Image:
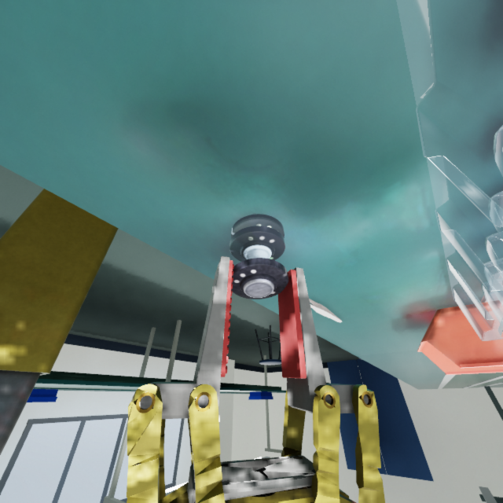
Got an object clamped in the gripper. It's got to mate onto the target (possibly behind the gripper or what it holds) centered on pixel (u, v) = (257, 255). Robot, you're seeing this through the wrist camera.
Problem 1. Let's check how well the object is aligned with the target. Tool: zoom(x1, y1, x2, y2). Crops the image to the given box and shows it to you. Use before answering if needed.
zoom(200, 220, 300, 320)
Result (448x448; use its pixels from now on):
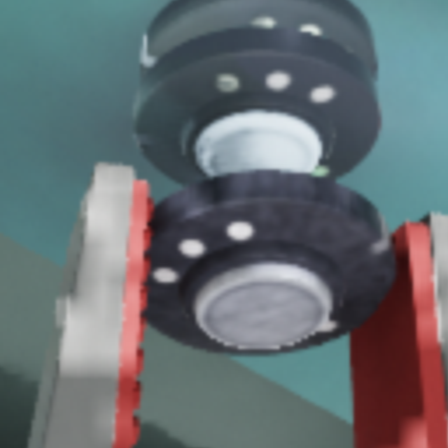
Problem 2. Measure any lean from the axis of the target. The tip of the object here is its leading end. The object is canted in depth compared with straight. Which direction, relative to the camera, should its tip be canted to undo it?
Toward the camera
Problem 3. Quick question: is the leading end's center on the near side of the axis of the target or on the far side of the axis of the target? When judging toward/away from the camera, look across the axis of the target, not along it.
far side
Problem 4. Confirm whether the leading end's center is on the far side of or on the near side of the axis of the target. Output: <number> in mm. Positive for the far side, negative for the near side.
3
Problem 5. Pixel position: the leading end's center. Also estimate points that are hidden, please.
(259, 254)
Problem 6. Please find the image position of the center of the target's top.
(258, 160)
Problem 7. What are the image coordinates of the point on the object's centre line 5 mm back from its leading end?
(261, 285)
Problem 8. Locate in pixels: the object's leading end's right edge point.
(390, 247)
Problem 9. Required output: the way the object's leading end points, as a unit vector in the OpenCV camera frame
[-0.03, -0.73, 0.68]
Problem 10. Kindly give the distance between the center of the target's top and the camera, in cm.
13.4 cm
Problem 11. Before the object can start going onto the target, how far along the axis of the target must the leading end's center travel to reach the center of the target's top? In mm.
14 mm
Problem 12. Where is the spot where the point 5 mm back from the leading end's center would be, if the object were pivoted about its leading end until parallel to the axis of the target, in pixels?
(260, 288)
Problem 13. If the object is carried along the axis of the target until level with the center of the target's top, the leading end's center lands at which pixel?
(257, 172)
